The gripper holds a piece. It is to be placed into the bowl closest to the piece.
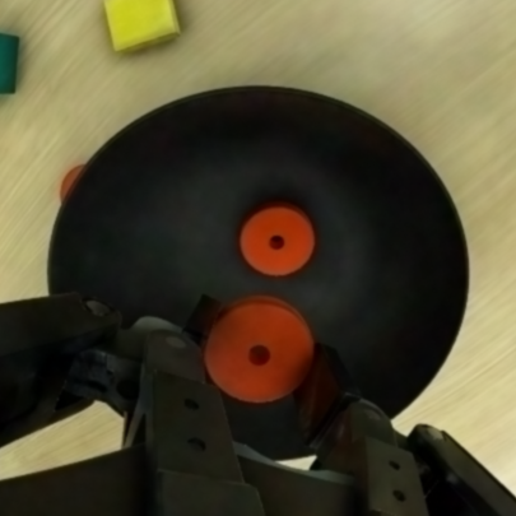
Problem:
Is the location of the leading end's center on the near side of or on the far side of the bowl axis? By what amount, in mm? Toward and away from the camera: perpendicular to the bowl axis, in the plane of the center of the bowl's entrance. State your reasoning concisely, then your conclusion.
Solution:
Leading end at x=257, y=344, bowl at x=256, y=328
Gap along the axis ≈ 8.2 mm
Pushed straight in, it lands at x=258, y=331
Its miss has a component of 3.3 px to the far side
Scale that way ≈ 2.19 px/mm
Offset = 3.3 / 2.19 = 1.5 mm
Answer: 1.5 mm to the far side
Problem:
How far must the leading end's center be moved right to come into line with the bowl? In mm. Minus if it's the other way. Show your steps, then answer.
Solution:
Leading end at x=257, y=344, bowl at x=256, y=328
Gap along the axis ≈ 8.2 mm
Pushed straight in, it lands at x=258, y=331
Its miss has a component of 1.8 px right
Scale that way ≈ 2.68 px/mm
Offset = 1.8 / 2.68 = 0.7 mm
Answer: -0.7
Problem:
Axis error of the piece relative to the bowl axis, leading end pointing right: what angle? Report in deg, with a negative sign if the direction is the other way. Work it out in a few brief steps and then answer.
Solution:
Leading end at x=257, y=344
10 mm back along its center line: x=259, y=355
If it were straight, that would be at x=257, y=362
The difference has a component of 1.3 px right
At about 3.01 px/mm, that's 1.3 / 3.01 = 0.4 mm
Its back end leans asin(0.4 / 10) = 2° that way, so its leading end points left
Answer: -2
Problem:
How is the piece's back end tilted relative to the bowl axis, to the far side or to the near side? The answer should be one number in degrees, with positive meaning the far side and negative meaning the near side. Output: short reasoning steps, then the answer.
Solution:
If it were straight, the piece would be seen about 36° from end-on
It's seen about 21° from end-on
Its back end leans 36 - 21 = 15° to the near side, so its leading end points to the far side
Answer: -15
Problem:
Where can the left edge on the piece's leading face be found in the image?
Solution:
x=206, y=343
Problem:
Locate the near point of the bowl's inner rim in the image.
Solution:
x=261, y=90
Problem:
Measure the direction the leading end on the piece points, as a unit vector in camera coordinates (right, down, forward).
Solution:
[-0.02, -0.06, 1.00]
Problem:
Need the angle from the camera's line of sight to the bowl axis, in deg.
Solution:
34
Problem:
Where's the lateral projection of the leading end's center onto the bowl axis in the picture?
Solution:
x=256, y=341
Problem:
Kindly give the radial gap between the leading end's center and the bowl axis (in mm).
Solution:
1.7
